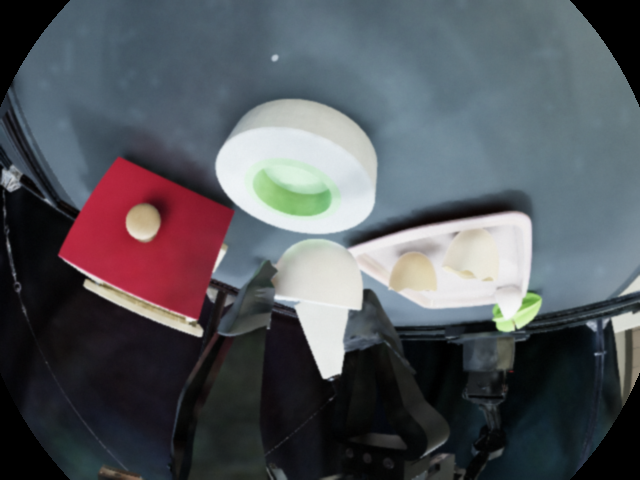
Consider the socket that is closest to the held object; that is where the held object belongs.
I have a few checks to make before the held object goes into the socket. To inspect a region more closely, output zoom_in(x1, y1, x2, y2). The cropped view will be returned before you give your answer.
zoom_in(190, 90, 470, 370)
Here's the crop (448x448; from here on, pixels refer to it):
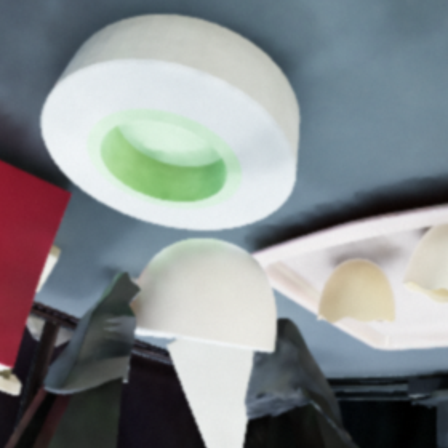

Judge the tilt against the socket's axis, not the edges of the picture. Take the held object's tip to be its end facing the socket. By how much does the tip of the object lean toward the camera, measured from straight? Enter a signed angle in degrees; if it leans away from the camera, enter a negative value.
10°

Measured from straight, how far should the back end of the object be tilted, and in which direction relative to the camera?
10°, toward the camera
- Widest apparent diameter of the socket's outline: 131 px
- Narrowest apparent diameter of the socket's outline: 75 px
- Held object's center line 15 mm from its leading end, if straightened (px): (204, 295)
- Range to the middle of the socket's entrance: 12.0 cm
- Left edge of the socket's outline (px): (100, 151)
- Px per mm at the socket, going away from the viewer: 1.8
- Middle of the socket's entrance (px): (162, 166)

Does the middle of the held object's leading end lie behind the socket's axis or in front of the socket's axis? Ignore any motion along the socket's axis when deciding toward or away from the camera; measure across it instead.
In front

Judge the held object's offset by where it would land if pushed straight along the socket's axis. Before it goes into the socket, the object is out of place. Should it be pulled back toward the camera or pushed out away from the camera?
Pushed out
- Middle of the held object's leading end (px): (214, 243)
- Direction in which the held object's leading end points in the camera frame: [0.17, -0.95, 0.27]
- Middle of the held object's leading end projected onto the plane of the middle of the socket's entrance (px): (229, 173)
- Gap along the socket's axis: 23.7 mm
